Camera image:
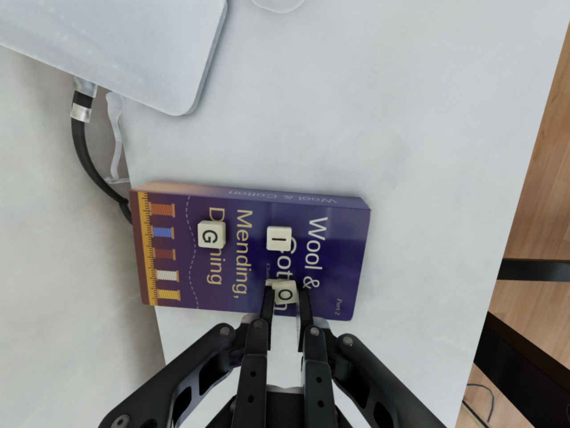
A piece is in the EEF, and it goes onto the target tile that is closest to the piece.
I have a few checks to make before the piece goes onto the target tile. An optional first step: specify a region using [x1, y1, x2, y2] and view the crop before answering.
[230, 240, 330, 340]
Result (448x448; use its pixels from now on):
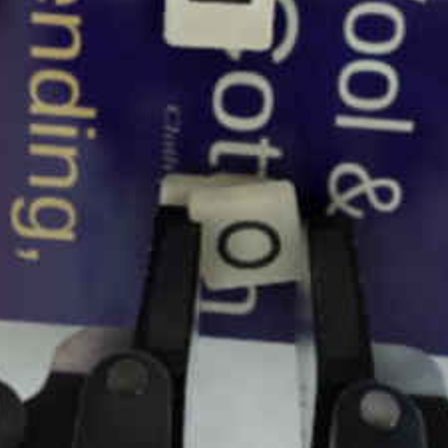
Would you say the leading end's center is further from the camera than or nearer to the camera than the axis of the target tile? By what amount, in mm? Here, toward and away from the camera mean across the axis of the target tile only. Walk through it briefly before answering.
Leading end at [248, 228], target tile at [208, 234]
Gap along the axis ≈ 1.9 mm
Pushed straight on, it lands at [249, 221]
Its miss has a component of 15.7 px nearer to the camera
Scale that way ≈ 4.66 px/mm
Offset = 15.7 / 4.66 = 3.4 mm
Final answer: 3.4 mm nearer
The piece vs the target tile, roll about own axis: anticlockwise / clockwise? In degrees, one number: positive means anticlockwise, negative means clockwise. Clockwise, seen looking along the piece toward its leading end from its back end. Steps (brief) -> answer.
Across its leading end, its midline runs from [197, 234] to [300, 221]
Matched to the target tile, that would run from [197, 224] to [300, 232]
So it's rolled about 14° anticlockwise
Final answer: 14
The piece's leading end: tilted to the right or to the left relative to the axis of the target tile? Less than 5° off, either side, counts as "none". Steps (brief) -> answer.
Leading end at [248, 228]
10 mm back along its center line: [247, 267]
If it were straight, that would be at [247, 264]
The difference has a component of 0.3 px to the right
At about 5.75 px/mm, that's 0.3 / 5.75 = 0.1 mm
Its back end leans asin(0.1 / 10) = 1° that way, so its leading end points to the left
Final answer: none
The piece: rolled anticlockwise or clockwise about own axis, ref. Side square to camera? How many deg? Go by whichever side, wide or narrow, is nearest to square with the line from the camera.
11° anticlockwise
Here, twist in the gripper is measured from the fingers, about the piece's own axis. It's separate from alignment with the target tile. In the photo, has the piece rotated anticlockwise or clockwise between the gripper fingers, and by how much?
It has rotated 14° anticlockwise between the fingers.
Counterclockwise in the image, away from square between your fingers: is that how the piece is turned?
Yes
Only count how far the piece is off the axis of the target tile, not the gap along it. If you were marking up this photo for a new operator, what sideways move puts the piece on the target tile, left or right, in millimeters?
Left, 7.4 mm
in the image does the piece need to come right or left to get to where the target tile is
left
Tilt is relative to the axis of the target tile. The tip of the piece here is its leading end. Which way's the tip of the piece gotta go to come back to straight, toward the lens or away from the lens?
Away
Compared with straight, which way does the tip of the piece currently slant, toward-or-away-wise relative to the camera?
Toward the camera
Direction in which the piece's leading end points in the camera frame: [0.02, -0.31, 0.95]
